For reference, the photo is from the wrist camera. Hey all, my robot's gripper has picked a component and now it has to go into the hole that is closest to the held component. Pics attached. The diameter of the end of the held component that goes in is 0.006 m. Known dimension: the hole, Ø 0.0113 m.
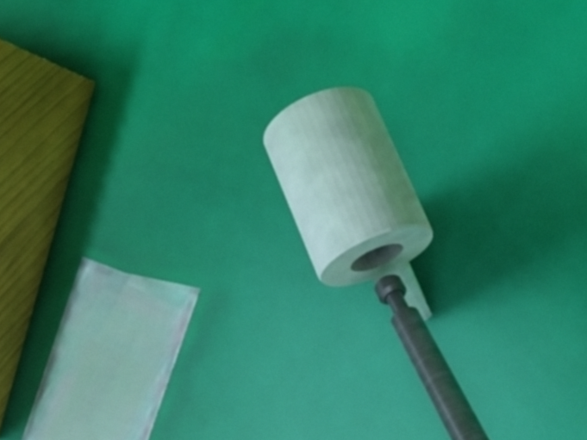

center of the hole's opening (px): (377, 257)
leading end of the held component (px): (386, 282)
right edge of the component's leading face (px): (399, 276)
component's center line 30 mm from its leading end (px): (444, 392)
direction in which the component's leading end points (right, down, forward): [-0.35, -0.70, 0.63]
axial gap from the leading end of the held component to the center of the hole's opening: 3 mm
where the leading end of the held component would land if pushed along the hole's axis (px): (380, 268)
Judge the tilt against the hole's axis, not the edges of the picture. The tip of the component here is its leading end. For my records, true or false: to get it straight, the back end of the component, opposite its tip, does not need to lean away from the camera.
False
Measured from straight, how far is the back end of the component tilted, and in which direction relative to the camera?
24°, toward the camera
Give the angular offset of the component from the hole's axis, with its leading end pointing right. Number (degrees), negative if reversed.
-4
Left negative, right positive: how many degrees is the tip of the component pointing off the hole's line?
-4°
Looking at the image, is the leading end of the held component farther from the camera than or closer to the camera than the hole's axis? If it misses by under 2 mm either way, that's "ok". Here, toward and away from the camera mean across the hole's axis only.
farther
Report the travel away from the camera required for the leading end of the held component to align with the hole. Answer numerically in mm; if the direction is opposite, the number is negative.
-7
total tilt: 24 degrees
